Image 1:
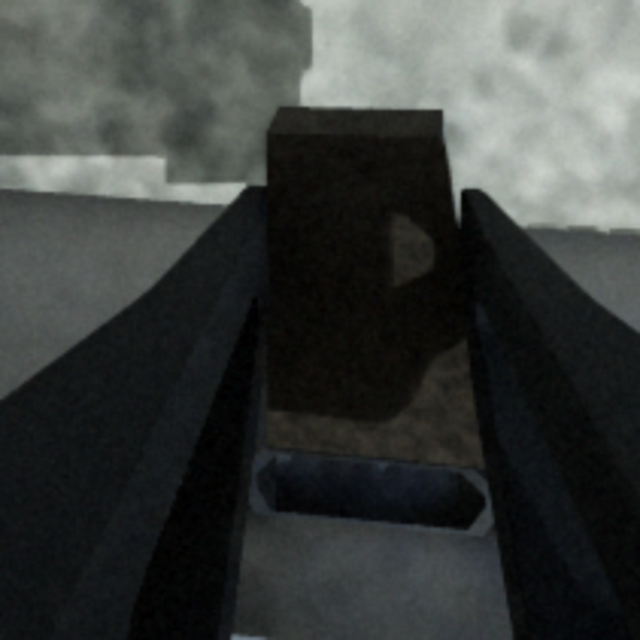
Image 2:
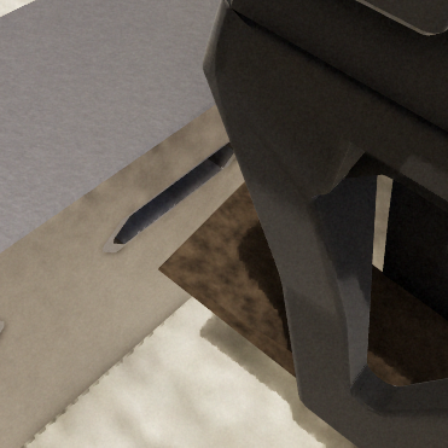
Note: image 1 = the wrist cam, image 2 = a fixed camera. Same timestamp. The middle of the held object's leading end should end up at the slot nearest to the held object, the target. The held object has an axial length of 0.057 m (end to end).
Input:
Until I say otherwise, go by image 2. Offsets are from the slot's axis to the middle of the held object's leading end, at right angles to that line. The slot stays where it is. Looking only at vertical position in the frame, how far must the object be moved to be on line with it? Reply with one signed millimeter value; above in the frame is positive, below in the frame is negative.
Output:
+0.7 mm
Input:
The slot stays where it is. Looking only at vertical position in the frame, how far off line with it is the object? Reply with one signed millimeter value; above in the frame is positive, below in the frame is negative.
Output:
-0.7 mm
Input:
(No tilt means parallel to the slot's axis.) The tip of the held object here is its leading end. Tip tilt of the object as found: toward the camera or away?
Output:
As found, the tip is tilted 10.7° toward the camera.
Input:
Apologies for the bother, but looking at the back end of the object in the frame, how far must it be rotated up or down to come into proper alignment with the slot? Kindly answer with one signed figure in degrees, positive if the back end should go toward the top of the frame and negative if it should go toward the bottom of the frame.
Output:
+1.9°
